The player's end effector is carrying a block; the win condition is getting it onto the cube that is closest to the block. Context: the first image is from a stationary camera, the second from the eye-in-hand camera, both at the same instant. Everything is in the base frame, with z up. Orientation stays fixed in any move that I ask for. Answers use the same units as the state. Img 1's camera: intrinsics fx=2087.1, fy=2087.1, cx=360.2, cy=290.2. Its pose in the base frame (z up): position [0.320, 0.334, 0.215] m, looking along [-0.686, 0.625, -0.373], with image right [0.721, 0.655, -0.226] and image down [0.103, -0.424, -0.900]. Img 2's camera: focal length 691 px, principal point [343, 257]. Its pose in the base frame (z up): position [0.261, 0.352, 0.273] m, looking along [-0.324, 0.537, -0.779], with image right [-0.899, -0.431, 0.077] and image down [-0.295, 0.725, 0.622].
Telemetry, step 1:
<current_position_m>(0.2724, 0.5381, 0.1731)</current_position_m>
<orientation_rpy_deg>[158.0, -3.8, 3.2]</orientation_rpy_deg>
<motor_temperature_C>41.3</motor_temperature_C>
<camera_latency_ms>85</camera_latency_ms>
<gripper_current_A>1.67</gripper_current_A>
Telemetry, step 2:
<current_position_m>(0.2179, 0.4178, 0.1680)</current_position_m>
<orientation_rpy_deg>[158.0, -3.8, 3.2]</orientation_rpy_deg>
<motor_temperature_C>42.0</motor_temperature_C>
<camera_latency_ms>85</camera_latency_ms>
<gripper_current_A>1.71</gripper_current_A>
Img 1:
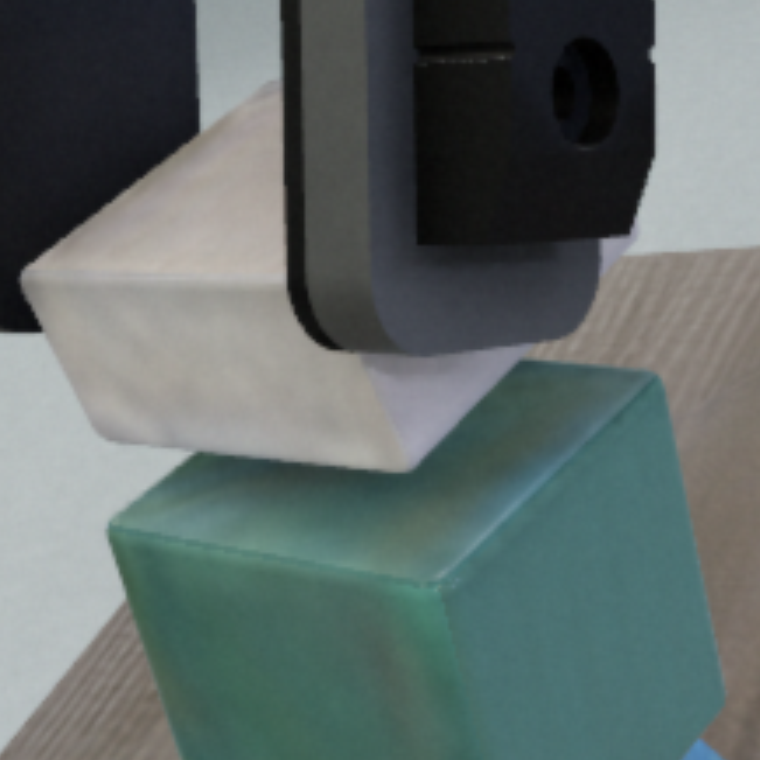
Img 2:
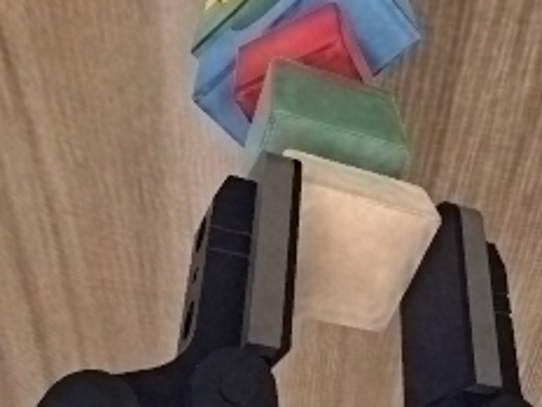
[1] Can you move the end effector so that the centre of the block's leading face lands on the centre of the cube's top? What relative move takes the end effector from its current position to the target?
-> (0.0035, -0.0044, -0.0051)
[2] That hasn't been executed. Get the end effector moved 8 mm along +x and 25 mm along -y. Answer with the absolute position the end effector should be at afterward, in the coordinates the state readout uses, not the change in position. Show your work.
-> Now at (0.2179, 0.4178, 0.1680)
Move by (0.0080, -0.0250, 0.0000)
x: 0.2179 + 0.0080 = 0.2259
y: 0.4178 - 0.0250 = 0.3928
z: 0.1680 + 0.0000 = 0.1680
Answer: (0.2259, 0.3928, 0.1680)
